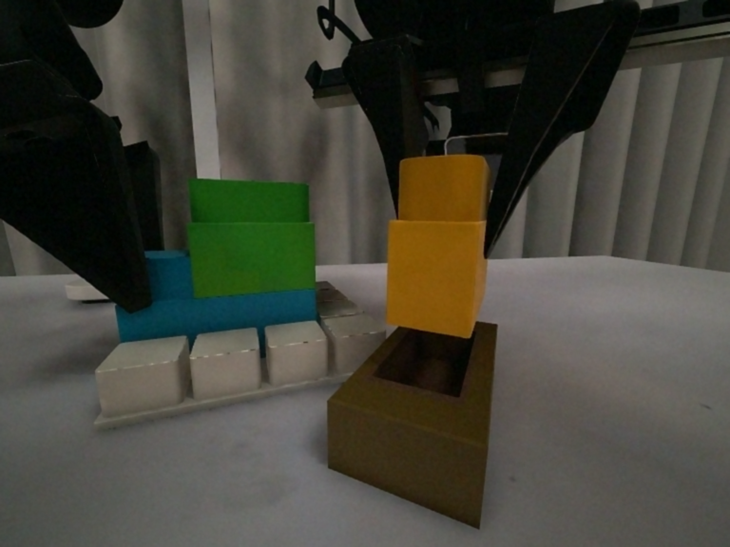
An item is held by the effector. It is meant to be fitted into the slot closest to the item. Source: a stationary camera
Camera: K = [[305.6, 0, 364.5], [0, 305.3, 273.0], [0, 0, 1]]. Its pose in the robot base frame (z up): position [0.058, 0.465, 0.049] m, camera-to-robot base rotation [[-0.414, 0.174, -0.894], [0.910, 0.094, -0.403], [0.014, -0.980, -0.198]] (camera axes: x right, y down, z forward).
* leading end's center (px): [442, 306]
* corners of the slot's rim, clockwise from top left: [416, 321], [476, 331], [459, 398], [371, 376]
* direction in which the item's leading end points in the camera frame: [-0.01, 0.98, 0.20]
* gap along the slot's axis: 19.3 mm
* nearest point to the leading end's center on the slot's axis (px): [435, 307]
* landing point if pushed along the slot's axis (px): [440, 348]

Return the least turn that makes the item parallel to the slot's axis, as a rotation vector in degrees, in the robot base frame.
[0, 0, 0]

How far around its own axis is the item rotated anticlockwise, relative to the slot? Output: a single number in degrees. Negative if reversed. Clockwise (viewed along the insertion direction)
-1

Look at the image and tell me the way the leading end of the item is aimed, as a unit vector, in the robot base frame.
[0.00, 0.00, -1.00]

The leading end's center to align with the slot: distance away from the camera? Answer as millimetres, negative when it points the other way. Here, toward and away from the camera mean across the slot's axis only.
-2.6

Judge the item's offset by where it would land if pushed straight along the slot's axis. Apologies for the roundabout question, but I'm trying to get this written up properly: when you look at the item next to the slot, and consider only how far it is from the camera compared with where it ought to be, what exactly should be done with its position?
Move it closer to the camera

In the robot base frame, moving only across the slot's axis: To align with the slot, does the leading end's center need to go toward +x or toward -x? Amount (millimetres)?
3.1 mm +x

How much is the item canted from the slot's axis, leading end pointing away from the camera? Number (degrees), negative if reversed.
0

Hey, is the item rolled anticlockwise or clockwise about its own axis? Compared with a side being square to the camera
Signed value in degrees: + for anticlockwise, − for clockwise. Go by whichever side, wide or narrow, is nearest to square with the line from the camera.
-10
